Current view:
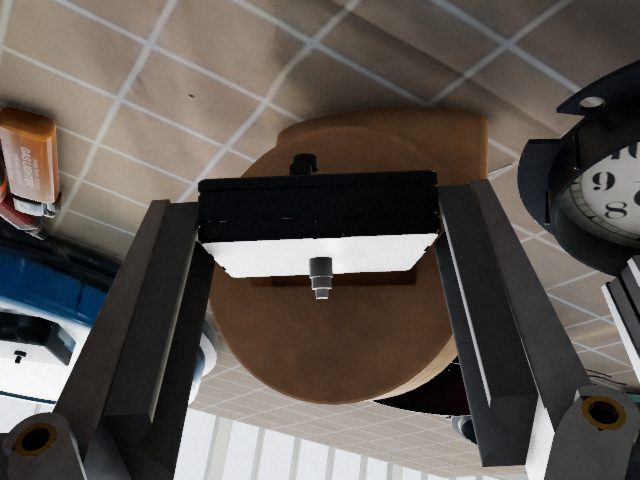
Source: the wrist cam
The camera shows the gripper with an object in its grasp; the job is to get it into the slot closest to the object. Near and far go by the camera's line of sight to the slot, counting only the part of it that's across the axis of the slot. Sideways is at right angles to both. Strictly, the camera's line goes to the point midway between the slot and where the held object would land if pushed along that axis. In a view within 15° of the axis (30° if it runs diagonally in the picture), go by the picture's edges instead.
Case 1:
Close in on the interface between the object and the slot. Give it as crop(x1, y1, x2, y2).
crop(160, 70, 550, 460)
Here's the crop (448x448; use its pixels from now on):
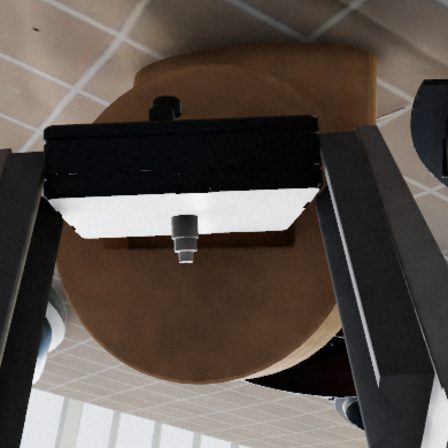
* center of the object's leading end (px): [183, 207]
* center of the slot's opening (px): [195, 217]
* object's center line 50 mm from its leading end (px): [182, 162]
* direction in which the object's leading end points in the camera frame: [0.00, 0.20, 0.98]
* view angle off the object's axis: 11°
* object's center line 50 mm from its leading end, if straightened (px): [102, 167]
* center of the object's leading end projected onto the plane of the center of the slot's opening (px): [204, 217]

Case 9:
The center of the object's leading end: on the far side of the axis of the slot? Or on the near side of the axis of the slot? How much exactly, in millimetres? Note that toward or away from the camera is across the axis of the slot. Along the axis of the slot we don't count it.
near side, 2 mm

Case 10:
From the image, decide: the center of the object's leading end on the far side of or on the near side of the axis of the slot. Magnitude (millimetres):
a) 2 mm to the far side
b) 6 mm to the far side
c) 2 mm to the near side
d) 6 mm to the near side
c

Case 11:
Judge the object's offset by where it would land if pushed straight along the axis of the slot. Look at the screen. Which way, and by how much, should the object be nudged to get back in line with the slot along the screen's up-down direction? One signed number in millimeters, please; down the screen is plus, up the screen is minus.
+1 mm

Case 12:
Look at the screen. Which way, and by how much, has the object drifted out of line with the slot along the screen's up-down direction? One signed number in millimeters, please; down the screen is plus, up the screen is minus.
-1 mm

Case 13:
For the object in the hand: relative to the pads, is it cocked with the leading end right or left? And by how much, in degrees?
left, 3°

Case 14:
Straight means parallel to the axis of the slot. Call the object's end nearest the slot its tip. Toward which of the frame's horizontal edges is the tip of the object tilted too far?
Toward the bottom edge

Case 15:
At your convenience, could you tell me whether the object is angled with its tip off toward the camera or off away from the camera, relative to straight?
Away

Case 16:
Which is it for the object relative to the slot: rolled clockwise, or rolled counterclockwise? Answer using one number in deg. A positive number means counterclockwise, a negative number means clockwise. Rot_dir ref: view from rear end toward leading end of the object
4

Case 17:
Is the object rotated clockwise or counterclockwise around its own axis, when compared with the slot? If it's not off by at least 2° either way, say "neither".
counterclockwise
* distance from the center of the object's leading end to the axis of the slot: 3 mm
